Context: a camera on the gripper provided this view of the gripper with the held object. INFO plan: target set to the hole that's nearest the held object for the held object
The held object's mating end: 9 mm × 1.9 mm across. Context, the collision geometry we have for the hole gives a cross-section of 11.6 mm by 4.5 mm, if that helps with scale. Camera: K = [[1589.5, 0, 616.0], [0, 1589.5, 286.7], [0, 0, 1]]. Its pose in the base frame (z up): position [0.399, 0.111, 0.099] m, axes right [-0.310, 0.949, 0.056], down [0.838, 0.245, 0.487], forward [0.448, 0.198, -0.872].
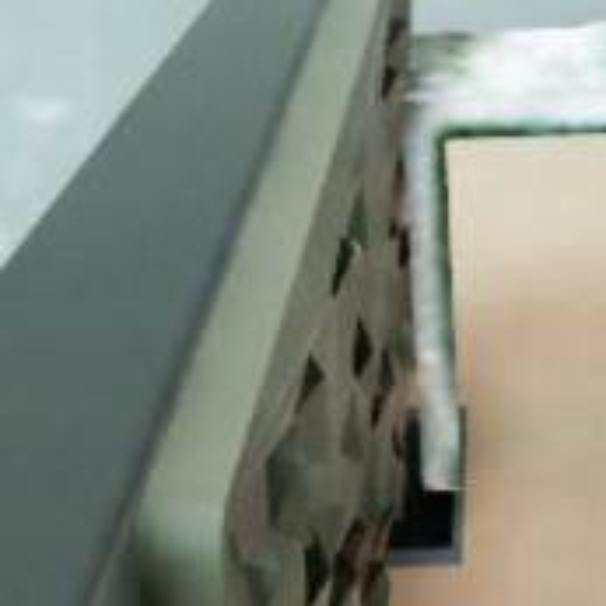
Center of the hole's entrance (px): (412, 481)
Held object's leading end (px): (441, 456)
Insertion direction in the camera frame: [-0.01, 0.87, 0.49]
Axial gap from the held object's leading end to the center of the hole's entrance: 0.0014 m
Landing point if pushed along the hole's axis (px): (442, 477)
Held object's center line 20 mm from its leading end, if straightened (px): (424, 108)
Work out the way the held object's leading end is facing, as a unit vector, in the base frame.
[0.95, 0.30, 0.01]
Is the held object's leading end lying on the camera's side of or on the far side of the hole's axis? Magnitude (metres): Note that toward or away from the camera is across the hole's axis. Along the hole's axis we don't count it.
Far side, 0.0001 m
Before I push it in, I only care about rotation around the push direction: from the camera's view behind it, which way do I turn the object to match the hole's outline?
Clockwise
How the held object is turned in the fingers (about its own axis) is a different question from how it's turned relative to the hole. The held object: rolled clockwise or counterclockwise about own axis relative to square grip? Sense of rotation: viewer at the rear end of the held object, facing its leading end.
Counterclockwise
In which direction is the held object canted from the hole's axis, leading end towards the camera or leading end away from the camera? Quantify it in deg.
Towards, 0.4°
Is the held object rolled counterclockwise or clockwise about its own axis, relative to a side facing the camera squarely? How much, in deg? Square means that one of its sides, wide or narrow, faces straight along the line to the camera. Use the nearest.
Clockwise, 0.4°
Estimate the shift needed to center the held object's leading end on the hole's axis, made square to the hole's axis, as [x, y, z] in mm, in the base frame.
[0.5, -1.5, 0.2]
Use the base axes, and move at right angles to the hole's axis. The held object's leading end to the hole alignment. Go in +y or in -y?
-y
